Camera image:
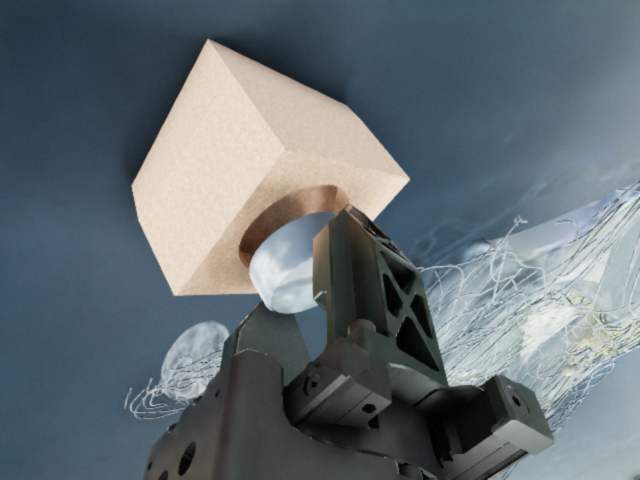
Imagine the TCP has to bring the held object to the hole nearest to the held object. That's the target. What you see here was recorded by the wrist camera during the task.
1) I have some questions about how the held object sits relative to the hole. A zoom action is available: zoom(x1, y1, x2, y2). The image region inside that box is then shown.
zoom(190, 170, 370, 350)
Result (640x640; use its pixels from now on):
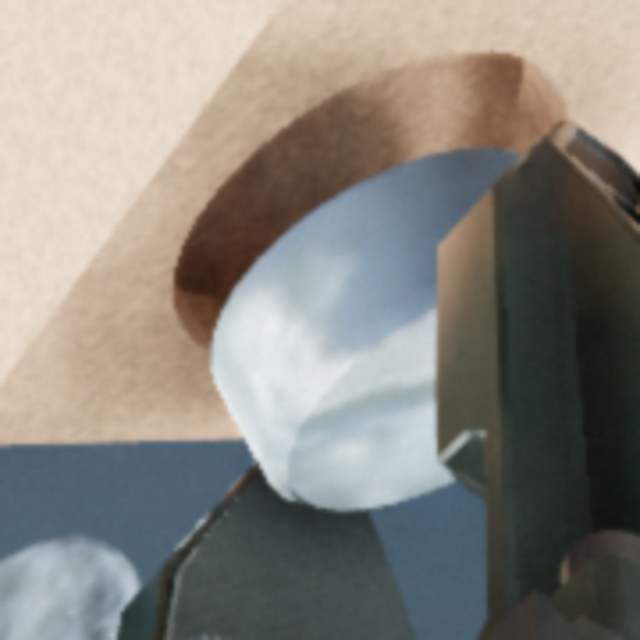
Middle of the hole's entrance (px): (376, 214)
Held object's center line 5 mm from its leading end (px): (414, 323)
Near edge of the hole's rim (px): (310, 109)
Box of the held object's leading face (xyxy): [207, 142, 560, 408]
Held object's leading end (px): (388, 282)
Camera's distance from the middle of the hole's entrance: 18.0 cm
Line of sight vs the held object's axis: 61°
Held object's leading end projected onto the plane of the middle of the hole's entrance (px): (372, 256)
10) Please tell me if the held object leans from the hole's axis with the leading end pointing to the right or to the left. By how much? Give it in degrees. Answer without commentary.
Right, 1°
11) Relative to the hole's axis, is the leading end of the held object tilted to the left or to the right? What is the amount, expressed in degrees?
Right, 1°
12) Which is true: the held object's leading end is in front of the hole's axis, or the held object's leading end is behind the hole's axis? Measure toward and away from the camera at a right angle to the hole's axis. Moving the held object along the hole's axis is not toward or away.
Behind
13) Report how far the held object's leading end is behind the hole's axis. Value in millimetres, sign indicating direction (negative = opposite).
6.1
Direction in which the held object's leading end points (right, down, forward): [-0.48, -0.74, 0.48]
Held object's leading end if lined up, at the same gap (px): (393, 241)
